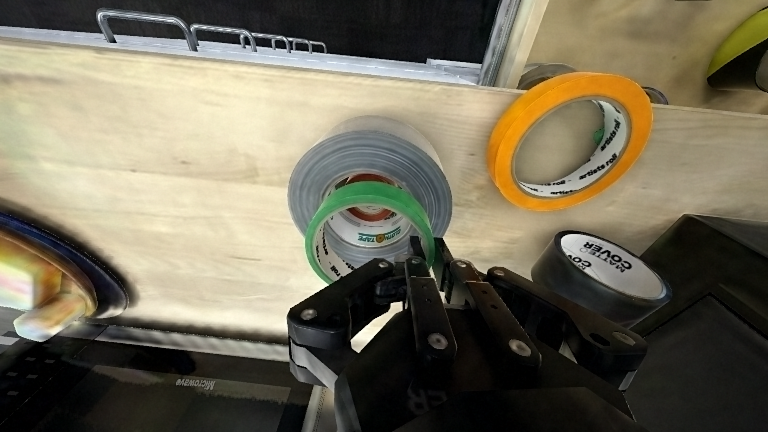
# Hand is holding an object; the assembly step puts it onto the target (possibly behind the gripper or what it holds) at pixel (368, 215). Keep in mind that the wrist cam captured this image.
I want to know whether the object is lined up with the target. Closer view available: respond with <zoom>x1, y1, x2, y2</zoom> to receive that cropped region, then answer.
<zoom>260, 50, 620, 410</zoom>
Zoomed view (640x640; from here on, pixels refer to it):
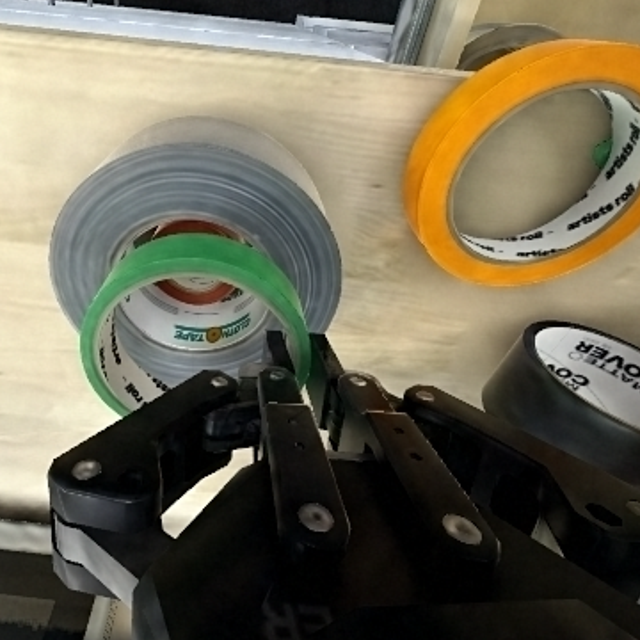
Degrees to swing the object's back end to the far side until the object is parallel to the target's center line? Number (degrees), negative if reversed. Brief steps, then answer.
If it were straight, the object would be seen about 40° from end-on
It's seen about 35° from end-on
Its back end leans 40 - 35 = 5° to the near side, so its leading end points to the far side
So: 5
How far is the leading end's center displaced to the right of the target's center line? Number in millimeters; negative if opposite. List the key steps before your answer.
Leading end at (199, 327), target at (193, 293)
Gap along the axis ≈ 19.4 mm
Pushed straight on, it lands at (204, 301)
Its miss has a component of 12.2 px right
Scale that way ≈ 2.07 px/mm
Offset = 12.2 / 2.07 = 5.9 mm
So: 5.9
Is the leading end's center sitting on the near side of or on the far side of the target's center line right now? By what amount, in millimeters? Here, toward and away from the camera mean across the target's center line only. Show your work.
Leading end at (199, 327), target at (193, 293)
Gap along the axis ≈ 19.4 mm
Pushed straight on, it lands at (204, 301)
Its miss has a component of 5.6 px to the far side
Scale that way ≈ 1.66 px/mm
Offset = 5.6 / 1.66 = 3.4 mm
So: Far side, 3.4 mm
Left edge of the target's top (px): (46, 264)
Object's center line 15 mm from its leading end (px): (196, 347)
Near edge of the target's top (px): (221, 146)
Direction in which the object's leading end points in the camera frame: [0.04, -0.50, 0.87]
